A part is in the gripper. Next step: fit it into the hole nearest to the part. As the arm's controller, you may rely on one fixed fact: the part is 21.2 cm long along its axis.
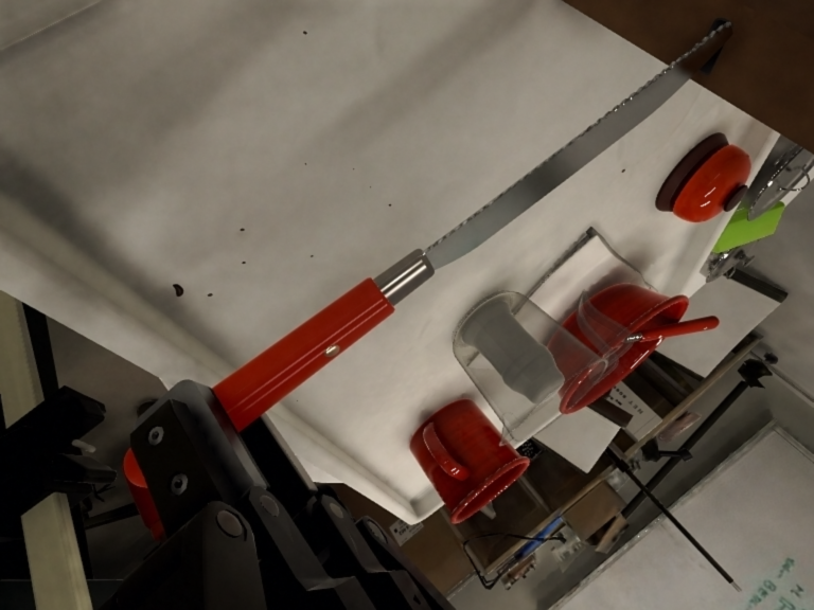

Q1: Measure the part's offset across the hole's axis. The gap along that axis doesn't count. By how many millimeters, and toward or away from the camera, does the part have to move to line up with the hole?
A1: 11.9 mm away from the camera.
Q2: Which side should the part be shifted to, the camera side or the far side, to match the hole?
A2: The far side, 11.9 mm.
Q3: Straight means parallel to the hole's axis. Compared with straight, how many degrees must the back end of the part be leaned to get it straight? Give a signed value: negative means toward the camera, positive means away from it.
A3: -4°
